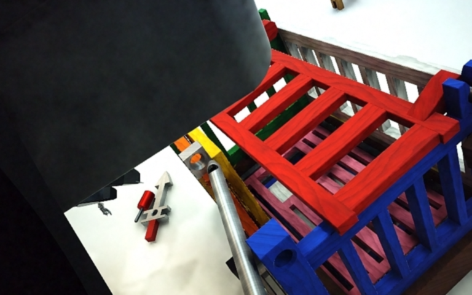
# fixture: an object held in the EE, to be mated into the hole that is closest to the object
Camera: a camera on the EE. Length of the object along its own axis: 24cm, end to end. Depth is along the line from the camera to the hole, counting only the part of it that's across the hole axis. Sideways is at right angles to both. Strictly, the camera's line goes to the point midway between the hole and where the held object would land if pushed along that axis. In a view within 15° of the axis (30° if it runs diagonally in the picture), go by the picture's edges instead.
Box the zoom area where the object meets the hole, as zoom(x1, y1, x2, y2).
zoom(180, 110, 280, 210)
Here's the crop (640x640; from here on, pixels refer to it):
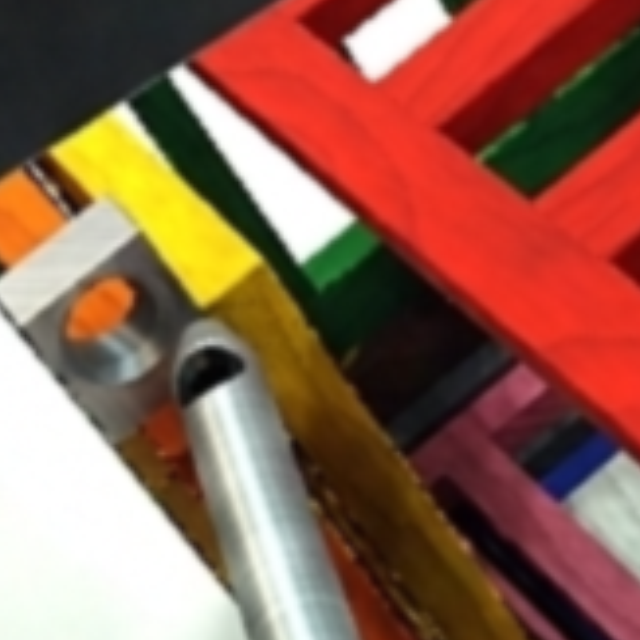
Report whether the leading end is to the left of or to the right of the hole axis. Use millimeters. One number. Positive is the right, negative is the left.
5.0
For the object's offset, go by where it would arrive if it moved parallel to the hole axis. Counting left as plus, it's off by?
-5.0 mm
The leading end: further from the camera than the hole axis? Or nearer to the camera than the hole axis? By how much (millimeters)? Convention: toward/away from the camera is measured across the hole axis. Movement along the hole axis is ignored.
Further, 3.9 mm
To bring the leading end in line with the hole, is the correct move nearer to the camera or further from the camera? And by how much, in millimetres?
Nearer, 3.9 mm
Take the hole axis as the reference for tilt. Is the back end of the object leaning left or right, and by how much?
Left, 14°
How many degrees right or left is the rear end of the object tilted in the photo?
14° left.
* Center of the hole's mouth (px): [118, 327]
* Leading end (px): [204, 339]
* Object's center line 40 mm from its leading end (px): [297, 621]
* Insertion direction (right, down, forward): [-0.46, -0.41, 0.79]
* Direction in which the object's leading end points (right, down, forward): [-0.23, -0.50, 0.83]
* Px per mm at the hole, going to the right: 11.2
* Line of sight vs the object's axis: 34°
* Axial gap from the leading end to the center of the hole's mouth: 4.8 mm
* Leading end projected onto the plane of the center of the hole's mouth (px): [183, 316]
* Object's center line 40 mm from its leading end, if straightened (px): [418, 568]
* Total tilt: 14°
